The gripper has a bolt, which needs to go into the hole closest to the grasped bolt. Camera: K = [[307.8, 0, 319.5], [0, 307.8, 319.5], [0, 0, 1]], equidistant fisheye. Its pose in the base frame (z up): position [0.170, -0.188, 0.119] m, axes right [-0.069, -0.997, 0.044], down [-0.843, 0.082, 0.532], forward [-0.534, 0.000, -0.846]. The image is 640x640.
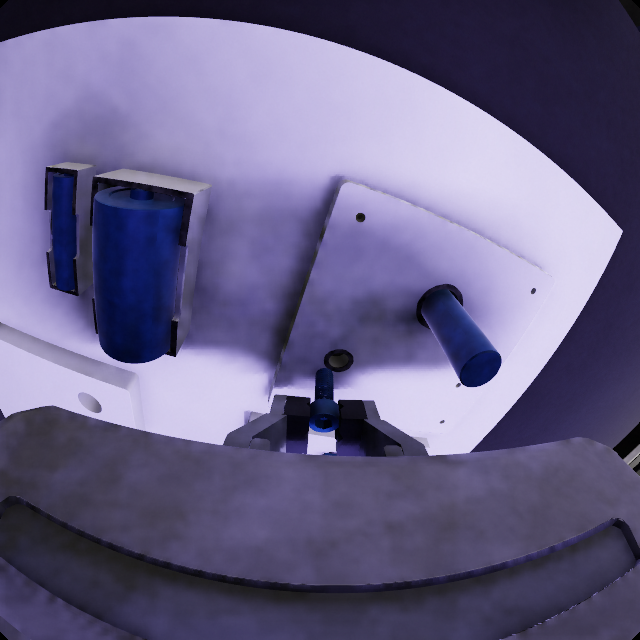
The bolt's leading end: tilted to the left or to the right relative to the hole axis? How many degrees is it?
3.7° right

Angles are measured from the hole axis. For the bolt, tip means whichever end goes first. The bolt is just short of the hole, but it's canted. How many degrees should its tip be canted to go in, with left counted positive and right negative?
+3.7°

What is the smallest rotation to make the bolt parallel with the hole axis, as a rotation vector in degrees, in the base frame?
[4, 1, 0]

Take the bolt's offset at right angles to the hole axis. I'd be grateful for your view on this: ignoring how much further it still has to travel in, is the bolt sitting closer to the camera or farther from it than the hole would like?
farther

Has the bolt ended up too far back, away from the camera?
Yes

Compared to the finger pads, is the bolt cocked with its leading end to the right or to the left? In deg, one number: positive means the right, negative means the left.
0.0

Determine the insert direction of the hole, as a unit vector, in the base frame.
[0.00, 0.00, -1.00]

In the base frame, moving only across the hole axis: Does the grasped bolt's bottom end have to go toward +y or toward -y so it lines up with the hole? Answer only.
-y
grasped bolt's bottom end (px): (324, 374)
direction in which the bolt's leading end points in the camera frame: [0.02, -0.55, 0.84]

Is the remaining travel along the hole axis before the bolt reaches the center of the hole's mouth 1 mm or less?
yes
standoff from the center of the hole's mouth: 0.6 mm
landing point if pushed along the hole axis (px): (324, 373)
